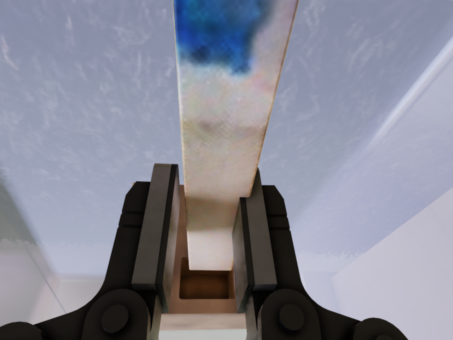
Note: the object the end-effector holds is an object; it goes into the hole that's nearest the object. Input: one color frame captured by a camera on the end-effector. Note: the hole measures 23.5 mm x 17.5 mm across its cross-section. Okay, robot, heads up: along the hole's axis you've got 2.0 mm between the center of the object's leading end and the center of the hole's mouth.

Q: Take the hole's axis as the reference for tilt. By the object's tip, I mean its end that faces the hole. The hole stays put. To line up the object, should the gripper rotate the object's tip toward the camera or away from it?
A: Rotate the tip 2° toward the camera.
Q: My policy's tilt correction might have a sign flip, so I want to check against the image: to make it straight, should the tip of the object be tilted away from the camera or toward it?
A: The tip should be tilted toward the camera.
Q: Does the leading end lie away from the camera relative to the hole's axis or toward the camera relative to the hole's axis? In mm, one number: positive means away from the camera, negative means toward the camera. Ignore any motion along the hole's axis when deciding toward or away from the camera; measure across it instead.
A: 8.0
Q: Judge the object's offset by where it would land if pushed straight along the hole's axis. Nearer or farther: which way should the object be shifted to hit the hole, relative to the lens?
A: Nearer
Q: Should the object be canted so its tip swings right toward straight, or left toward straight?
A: Left
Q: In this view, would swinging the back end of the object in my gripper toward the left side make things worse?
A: Yes
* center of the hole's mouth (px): (208, 277)
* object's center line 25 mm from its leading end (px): (213, 230)
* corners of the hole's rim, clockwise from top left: (181, 256), (234, 257), (237, 298), (178, 299)
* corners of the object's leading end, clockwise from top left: (190, 243), (231, 244), (231, 271), (188, 270)
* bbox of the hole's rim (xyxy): [178, 256, 237, 299]
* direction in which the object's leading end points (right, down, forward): [-0.08, 0.62, 0.78]
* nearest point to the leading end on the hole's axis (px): (208, 275)
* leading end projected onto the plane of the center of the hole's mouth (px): (210, 259)
